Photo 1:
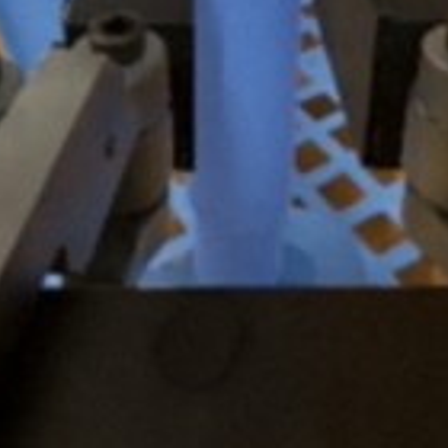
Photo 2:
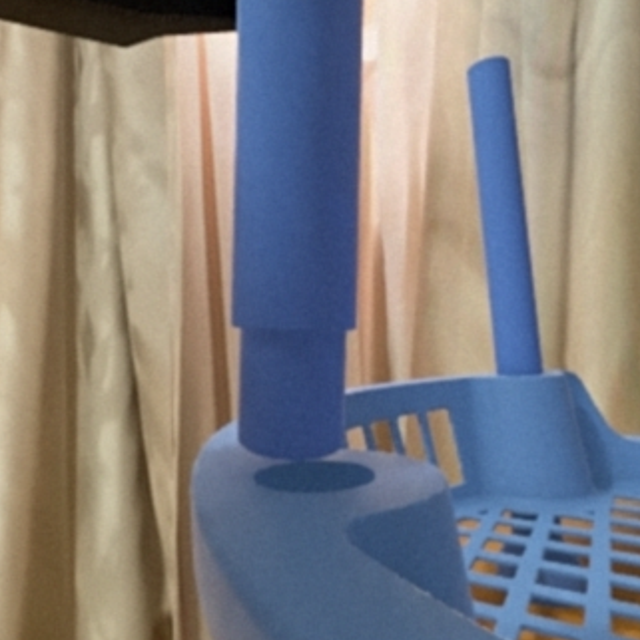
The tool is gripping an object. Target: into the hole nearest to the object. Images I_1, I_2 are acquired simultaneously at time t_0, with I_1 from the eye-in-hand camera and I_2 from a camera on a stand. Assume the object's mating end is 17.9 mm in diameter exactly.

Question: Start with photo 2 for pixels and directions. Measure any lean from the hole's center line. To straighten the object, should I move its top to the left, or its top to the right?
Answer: Top to the left

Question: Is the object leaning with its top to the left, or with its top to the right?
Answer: Top to the right

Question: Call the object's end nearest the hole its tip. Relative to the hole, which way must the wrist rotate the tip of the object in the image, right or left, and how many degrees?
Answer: Right, 5 degrees

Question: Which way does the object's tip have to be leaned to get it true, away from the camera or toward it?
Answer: Toward

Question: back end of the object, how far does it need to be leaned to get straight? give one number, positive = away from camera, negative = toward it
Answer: +5°

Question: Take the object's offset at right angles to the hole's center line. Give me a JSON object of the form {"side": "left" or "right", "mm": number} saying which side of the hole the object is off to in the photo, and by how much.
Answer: {"side": "left", "mm": 3.5}

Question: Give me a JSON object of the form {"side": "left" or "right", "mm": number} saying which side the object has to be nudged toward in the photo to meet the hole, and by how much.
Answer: {"side": "right", "mm": 3.5}

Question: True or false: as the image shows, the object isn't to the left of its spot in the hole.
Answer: False

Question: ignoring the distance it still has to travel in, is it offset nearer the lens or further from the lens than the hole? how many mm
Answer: further from the lens, 6.4 mm

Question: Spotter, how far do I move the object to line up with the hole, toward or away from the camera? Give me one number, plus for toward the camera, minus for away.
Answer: +6.4 mm

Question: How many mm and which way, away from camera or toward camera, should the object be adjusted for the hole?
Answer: 6.4 mm toward the camera.
